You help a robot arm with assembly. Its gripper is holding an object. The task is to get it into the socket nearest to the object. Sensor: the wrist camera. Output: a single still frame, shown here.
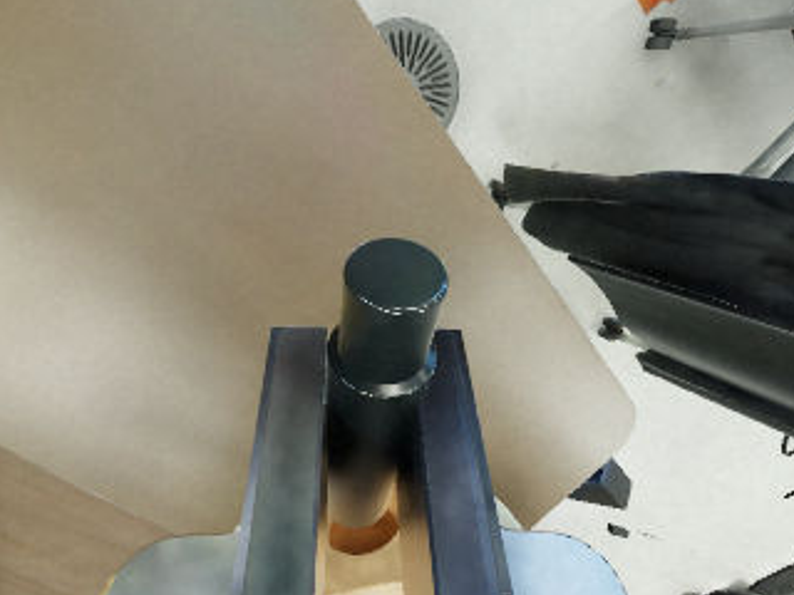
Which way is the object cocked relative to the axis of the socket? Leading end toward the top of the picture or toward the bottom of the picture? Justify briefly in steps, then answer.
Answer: Leading end at (355, 495)
50 mm back along its center line: (388, 317)
If it were straight, that would be at (325, 354)
The difference has a component of 39.9 px toward the top of the picture
At about 8.74 px/mm, that's 39.9 / 8.74 = 4.6 mm
Its tail end leans asin(4.6 / 50) = 5° that way, so its leading end points toward the bottom of the picture
Answer: Down
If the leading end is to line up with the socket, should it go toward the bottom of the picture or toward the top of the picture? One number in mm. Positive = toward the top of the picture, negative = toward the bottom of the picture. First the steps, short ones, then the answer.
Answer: Leading end at (355, 495), socket at (357, 504)
Gap along the axis ≈ 6.5 mm
Pushed straight in, it lands at (357, 504)
Its miss has a component of 0.2 px toward the top of the picture
Scale that way ≈ 5.36 px/mm
Offset = 0.2 / 5.36 = 0.0 mm
Answer: 0.0
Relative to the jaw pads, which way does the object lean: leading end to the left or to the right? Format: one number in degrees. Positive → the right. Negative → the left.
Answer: -2
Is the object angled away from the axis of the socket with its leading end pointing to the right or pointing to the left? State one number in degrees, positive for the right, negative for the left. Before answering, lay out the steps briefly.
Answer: Leading end at (355, 495)
50 mm back along its center line: (388, 317)
If it were straight, that would be at (325, 354)
The difference has a component of 62.5 px to the right
At about 10.36 px/mm, that's 62.5 / 10.36 = 6.0 mm
Its tail end leans asin(6.0 / 50) = 7° that way, so its leading end points to the left
Answer: -7
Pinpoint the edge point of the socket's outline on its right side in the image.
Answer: (405, 504)
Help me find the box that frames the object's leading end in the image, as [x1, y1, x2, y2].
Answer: [322, 464, 388, 529]
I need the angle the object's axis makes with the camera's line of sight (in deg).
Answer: 20 degrees
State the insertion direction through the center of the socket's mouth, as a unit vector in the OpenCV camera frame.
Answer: [0.03, 0.52, 0.85]
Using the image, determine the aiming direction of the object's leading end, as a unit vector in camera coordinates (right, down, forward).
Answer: [-0.09, 0.60, 0.80]
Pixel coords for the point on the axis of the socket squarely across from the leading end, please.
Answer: (355, 495)
